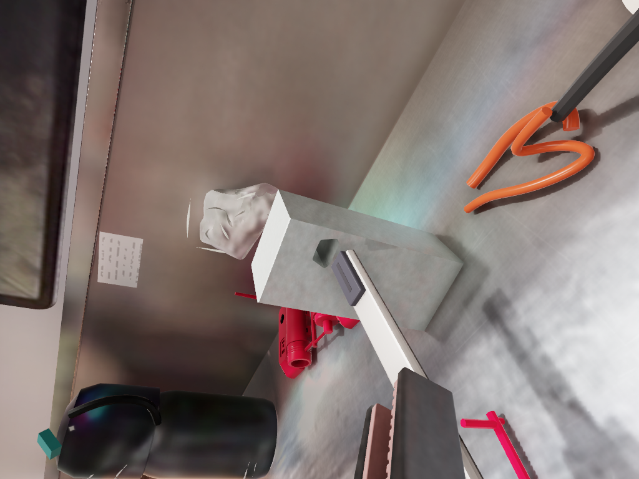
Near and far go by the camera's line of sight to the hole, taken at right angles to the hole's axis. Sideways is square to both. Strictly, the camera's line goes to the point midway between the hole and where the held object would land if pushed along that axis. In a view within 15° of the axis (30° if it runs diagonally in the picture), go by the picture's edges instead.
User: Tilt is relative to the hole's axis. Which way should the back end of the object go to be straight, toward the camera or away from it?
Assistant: Toward the camera, by 14°.
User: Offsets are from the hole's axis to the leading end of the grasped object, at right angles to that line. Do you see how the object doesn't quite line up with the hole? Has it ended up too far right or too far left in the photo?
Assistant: It's ended up too far right.
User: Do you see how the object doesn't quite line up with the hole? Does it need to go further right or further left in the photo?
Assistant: It needs to go further left.
